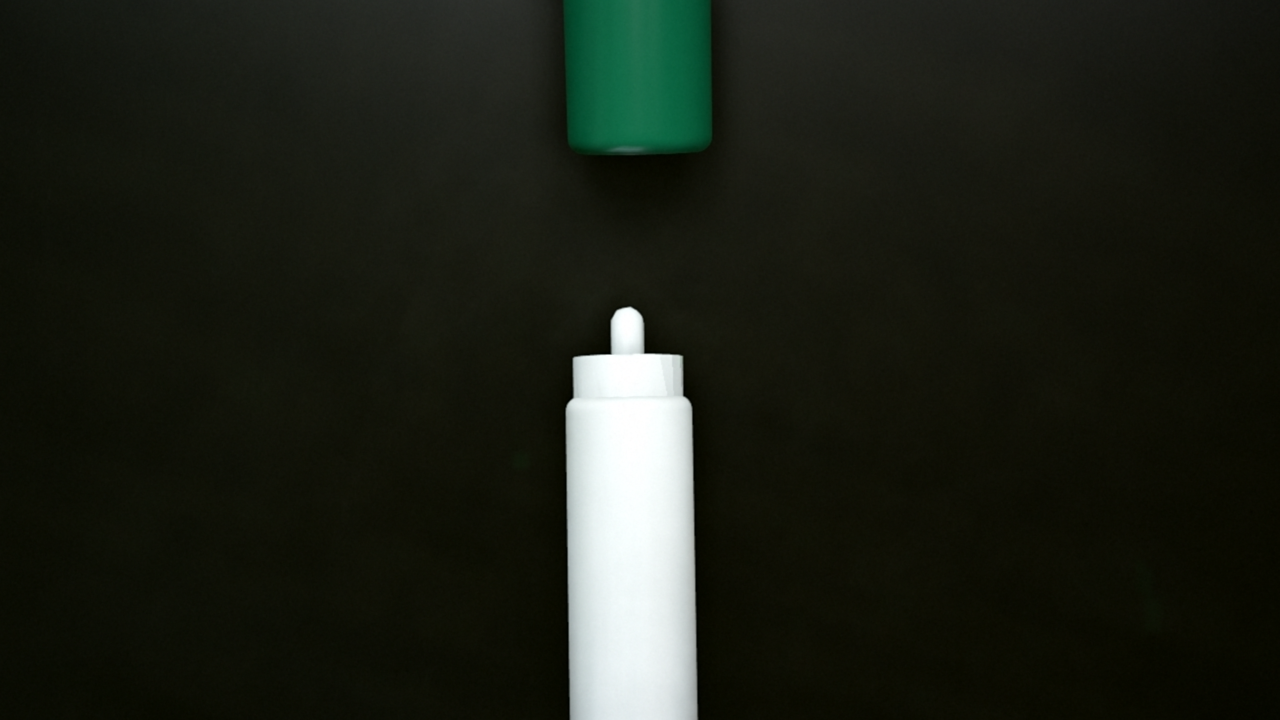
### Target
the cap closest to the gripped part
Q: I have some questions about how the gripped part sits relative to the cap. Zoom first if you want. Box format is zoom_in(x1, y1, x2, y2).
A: zoom_in(300, 0, 950, 650)
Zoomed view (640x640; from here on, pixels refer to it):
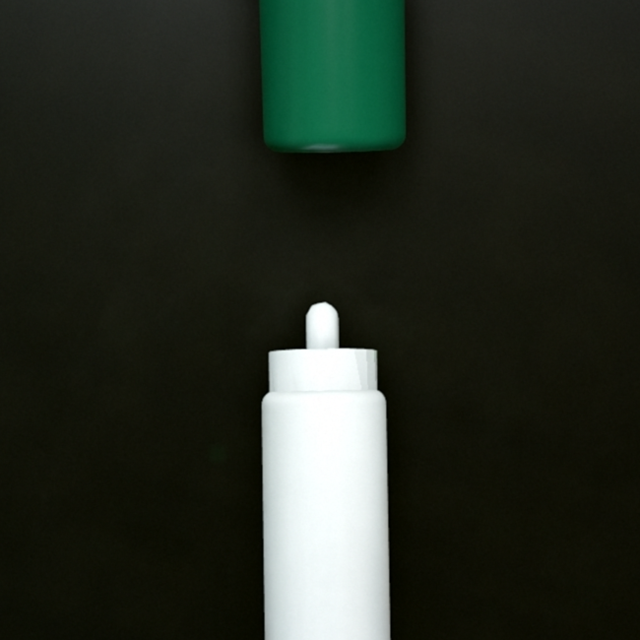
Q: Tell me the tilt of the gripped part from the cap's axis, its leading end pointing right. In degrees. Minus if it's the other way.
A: 0
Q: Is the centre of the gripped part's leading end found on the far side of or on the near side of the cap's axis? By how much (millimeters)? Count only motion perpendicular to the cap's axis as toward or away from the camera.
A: Hard to tell from this view: probably between 5.0 mm to the near side and 12.0 mm to the far side. A closer look or another angle would help.
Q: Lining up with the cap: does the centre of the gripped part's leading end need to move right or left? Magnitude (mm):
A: 2.3 mm right
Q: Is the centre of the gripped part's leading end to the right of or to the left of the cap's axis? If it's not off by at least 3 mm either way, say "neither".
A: neither
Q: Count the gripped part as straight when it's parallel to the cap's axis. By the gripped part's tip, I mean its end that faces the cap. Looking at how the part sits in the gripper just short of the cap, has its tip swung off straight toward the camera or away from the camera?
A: Its tip has swung 14° away from the camera.
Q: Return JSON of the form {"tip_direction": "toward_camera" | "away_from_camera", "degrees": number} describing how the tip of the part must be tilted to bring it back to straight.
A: {"tip_direction": "toward_camera", "degrees": 14}
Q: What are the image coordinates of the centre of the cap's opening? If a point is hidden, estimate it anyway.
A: (335, 149)
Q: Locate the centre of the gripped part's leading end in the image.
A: (321, 302)
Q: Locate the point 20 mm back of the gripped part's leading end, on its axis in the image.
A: (324, 448)
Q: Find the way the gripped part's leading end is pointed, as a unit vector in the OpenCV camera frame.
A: [-0.02, -1.00, 0.05]
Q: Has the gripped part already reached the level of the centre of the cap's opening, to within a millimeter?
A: no
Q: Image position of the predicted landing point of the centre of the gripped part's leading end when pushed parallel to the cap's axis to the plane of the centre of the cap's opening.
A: (318, 149)
